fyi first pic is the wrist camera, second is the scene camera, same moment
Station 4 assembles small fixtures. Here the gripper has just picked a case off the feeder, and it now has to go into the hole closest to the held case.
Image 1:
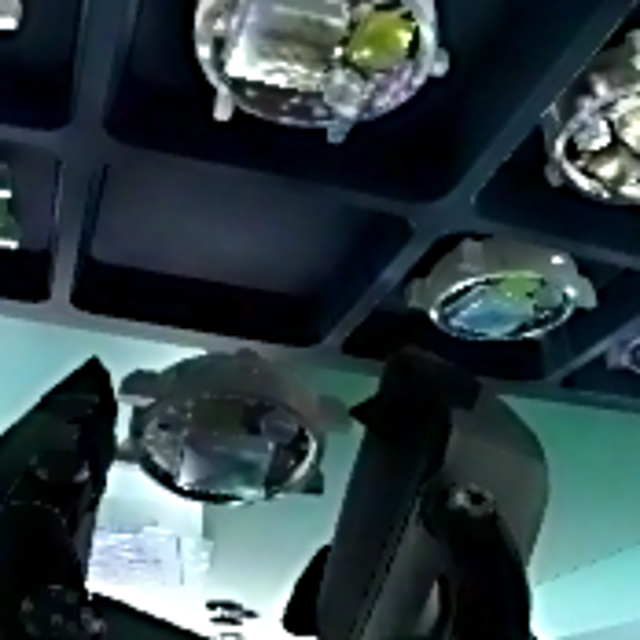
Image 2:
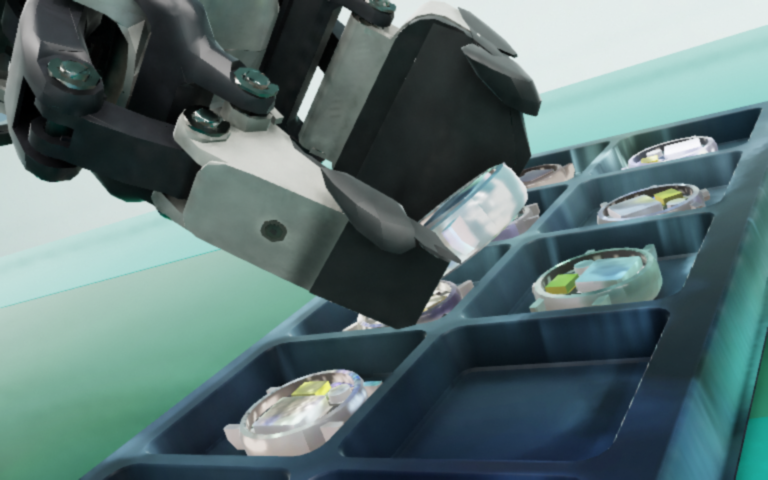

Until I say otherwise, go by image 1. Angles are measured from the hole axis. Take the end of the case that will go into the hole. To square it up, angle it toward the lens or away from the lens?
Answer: Toward the lens

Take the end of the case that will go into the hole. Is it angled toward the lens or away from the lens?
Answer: Away from the lens

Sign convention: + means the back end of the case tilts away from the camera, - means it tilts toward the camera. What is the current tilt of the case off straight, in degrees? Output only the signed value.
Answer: -21.4

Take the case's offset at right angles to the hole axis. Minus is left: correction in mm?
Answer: -2.8 mm

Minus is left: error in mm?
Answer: 2.8 mm
